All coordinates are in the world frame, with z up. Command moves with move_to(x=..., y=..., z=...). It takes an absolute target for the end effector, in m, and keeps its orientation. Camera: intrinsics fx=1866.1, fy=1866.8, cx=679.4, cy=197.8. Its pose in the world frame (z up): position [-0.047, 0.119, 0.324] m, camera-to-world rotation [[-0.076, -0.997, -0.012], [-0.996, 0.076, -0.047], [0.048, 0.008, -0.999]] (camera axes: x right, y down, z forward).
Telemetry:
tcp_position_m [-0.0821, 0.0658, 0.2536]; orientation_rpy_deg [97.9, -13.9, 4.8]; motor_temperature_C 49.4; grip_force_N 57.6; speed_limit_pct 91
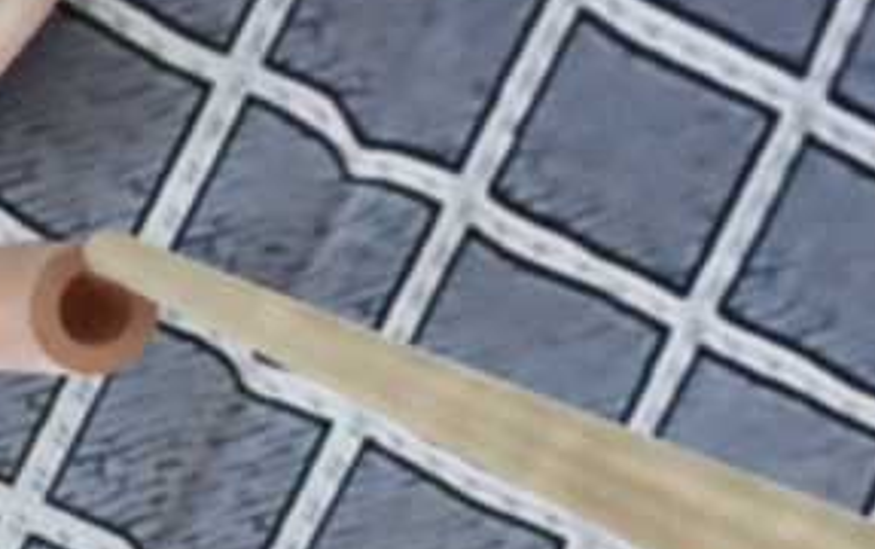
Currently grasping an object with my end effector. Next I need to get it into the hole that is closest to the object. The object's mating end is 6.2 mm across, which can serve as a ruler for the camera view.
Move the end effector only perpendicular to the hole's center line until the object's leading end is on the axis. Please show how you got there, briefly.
Now at [-0.0821, 0.0658, 0.2536]
Move by [-0.0071, 0.0010, 0.0008]
x: -0.0821 - 0.0071 = -0.0892
y: 0.0658 + 0.0010 = 0.0668
z: 0.2536 + 0.0008 = 0.2544
Answer: move_to(x=-0.0892, y=0.0668, z=0.2544)
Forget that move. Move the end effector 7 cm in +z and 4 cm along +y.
move_to(x=-0.0821, y=0.1058, z=0.3236)
